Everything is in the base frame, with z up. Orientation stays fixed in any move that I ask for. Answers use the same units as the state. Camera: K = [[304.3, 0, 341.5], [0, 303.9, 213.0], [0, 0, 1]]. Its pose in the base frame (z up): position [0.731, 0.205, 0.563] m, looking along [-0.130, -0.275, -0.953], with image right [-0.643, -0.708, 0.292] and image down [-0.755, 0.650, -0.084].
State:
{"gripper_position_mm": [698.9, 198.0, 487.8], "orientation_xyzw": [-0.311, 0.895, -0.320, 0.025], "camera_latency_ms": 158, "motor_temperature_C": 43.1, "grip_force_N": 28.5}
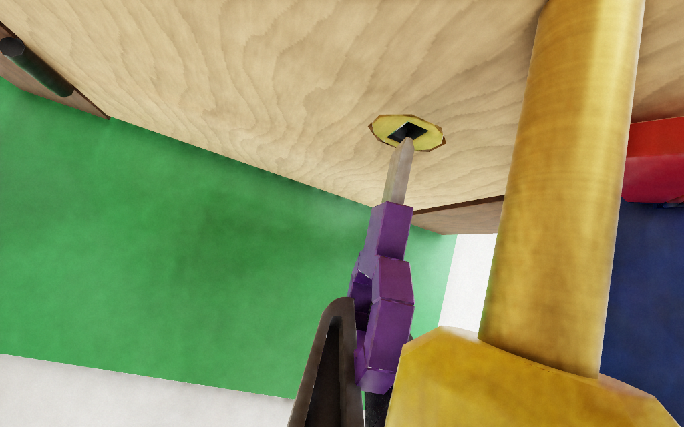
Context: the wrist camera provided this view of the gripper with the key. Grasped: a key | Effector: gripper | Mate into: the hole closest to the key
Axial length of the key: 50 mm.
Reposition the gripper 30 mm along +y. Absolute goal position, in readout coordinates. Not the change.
[698.9, 228.0, 487.8]
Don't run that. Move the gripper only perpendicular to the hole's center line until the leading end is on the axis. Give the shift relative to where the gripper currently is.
[-2.6, -1.8, -7.8]
